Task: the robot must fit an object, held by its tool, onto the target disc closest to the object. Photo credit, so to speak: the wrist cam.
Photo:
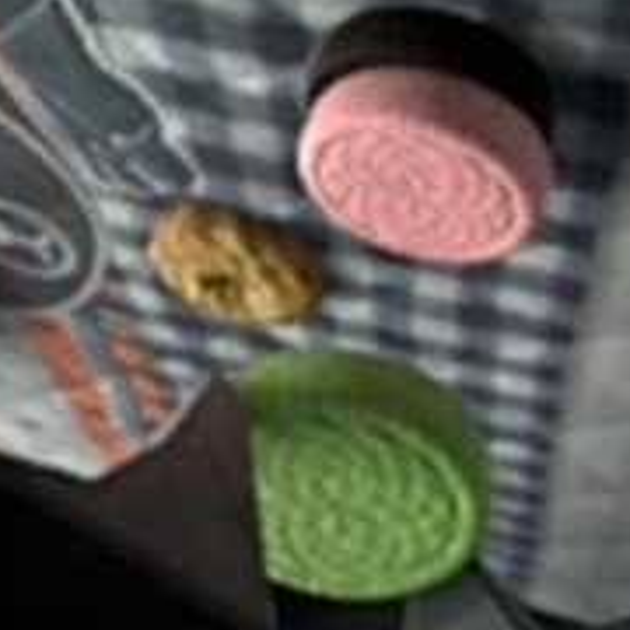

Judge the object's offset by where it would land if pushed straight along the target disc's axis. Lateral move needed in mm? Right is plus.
-1.9 mm
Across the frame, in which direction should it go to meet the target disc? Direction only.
left
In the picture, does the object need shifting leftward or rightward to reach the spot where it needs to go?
It needs shifting leftward.
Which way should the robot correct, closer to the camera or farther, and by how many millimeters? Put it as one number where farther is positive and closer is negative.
-6.1 mm
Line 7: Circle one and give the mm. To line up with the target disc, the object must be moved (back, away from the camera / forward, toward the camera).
Forward, toward the camera, 6.1 mm
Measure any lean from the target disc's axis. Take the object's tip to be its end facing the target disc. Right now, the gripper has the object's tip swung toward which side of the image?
Left
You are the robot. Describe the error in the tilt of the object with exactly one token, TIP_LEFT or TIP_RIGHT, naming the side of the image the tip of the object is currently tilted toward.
TIP_LEFT
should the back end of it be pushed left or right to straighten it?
left
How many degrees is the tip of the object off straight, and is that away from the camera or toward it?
23°, away from the camera
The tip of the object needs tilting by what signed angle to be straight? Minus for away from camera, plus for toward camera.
+23°
